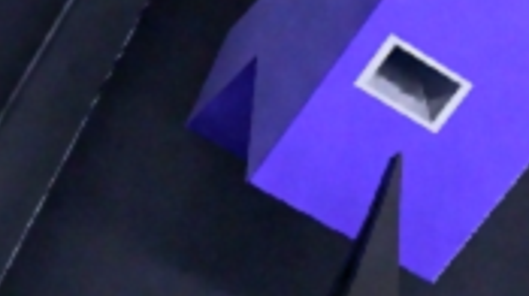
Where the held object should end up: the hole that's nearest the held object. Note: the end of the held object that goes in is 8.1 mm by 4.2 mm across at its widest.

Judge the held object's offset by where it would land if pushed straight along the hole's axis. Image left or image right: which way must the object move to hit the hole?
Image right

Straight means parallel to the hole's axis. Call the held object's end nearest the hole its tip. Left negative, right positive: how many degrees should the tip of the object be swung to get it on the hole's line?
-13°

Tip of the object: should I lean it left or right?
Left.

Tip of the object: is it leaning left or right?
Right.

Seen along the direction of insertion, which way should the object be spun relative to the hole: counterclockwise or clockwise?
It should be spun counterclockwise.

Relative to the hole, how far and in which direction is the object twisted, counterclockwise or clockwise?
It's twisted 13° clockwise.

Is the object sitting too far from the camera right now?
Yes

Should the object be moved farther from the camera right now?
No

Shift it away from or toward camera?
Toward
